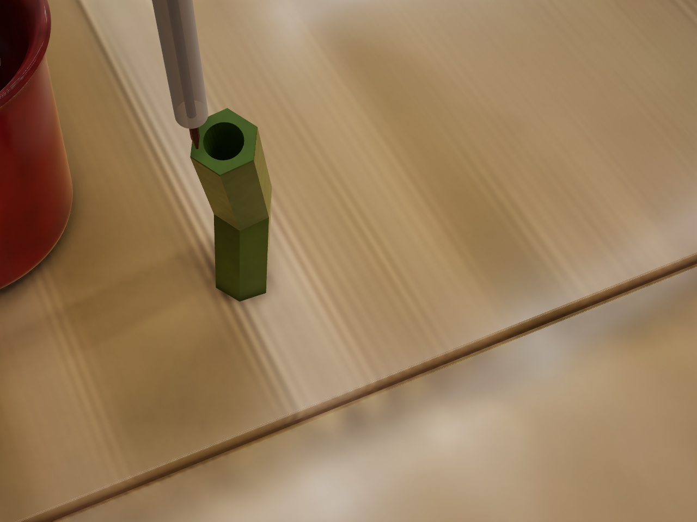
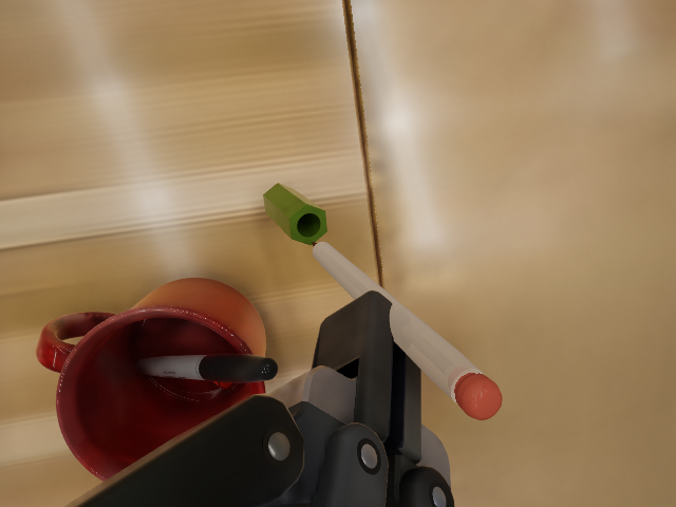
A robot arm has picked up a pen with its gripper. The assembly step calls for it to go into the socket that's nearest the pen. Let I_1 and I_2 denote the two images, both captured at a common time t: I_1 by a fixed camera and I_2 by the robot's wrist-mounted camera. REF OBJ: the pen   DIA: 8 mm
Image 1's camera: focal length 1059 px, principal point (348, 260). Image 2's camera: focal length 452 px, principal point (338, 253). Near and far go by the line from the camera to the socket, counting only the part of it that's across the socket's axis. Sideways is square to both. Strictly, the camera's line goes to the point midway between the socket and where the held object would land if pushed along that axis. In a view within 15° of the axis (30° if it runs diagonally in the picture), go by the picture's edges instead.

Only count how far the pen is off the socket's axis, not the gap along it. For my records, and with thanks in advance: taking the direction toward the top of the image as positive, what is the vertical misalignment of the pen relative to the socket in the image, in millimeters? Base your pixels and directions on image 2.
-6.9 mm

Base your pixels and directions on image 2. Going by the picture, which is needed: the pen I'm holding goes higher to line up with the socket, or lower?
higher

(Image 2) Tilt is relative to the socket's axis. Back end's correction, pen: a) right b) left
a

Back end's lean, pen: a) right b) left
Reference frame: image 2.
b

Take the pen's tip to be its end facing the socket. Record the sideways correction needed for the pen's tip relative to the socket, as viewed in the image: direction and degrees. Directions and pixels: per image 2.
Left, 5°

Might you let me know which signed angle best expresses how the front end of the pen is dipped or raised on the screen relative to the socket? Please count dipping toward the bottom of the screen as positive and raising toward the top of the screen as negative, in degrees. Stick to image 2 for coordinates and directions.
+6°

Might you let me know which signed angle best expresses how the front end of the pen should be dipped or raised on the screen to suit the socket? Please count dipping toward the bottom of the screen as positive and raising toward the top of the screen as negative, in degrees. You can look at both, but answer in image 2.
-6°
